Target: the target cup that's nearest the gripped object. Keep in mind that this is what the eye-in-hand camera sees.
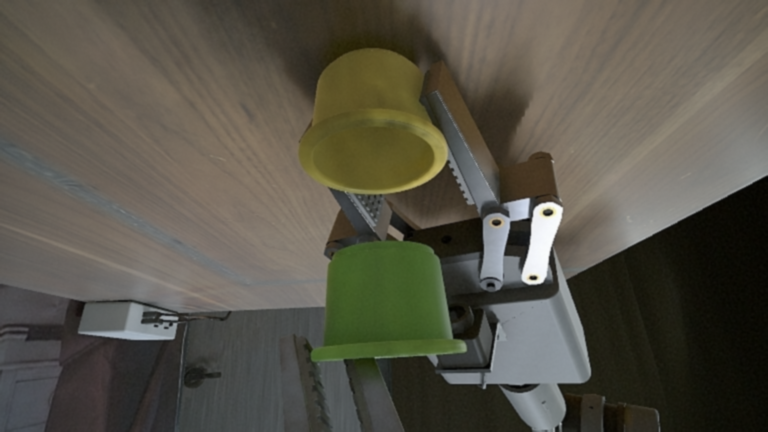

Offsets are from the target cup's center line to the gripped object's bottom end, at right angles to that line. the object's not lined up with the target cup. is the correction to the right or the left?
to the left

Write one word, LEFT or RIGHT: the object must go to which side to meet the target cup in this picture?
LEFT

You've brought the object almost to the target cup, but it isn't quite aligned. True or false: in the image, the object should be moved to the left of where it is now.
True

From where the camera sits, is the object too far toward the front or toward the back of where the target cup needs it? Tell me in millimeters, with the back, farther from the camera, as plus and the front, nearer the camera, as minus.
+8.6 mm
